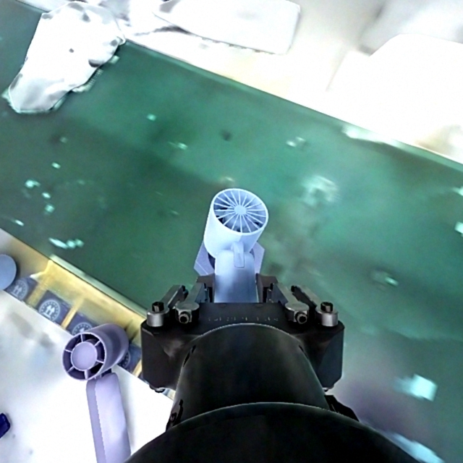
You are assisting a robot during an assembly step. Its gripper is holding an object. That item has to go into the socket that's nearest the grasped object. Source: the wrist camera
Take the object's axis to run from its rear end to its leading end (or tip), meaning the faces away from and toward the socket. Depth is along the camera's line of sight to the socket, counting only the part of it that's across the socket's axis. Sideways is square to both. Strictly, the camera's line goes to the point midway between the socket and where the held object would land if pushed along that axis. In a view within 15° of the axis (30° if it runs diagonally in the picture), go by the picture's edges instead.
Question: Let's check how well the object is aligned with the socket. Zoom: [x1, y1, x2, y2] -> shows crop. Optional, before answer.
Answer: [150, 200, 270, 320]
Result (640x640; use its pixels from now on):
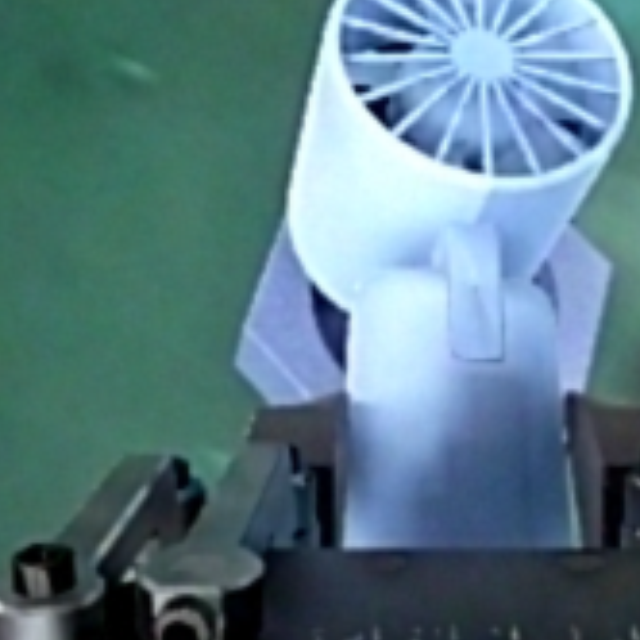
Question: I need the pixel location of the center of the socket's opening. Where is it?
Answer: (436, 294)
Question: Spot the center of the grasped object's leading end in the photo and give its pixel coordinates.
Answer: (414, 224)
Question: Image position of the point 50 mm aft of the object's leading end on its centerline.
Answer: (476, 73)
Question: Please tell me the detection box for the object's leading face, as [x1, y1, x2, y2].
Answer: [288, 121, 536, 338]
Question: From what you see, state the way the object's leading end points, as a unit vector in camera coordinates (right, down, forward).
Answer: [-0.23, 0.56, 0.80]
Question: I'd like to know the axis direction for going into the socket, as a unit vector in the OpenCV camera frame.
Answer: [-0.20, 0.44, 0.88]
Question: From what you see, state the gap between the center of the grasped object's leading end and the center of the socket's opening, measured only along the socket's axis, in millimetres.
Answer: 32 mm
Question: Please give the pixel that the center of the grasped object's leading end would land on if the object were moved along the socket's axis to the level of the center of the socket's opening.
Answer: (387, 281)
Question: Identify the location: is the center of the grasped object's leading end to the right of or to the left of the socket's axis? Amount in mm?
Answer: Left, 11 mm
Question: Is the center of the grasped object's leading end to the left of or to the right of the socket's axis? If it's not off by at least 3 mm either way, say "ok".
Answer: Left
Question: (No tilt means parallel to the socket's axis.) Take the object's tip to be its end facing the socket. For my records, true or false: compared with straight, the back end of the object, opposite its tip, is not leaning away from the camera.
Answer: False
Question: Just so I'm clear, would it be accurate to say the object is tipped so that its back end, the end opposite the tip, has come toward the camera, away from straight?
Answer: No
